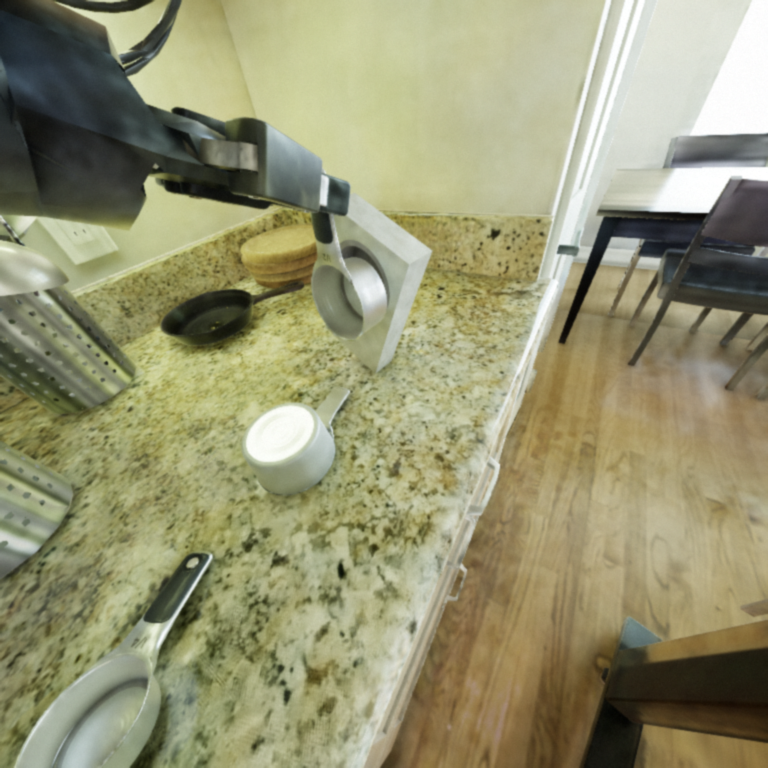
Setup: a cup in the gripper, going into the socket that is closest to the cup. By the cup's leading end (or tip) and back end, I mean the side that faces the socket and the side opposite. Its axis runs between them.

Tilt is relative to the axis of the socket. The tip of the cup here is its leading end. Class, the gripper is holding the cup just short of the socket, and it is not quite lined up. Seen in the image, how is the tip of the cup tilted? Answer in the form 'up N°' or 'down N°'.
down 4°
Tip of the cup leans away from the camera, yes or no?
Yes
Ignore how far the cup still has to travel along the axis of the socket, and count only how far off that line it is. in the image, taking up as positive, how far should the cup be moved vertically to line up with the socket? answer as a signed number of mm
+10.4 mm
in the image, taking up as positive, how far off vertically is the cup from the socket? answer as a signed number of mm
-10.4 mm
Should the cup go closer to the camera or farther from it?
Farther
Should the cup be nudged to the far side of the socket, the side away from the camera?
Yes
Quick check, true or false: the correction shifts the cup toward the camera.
False
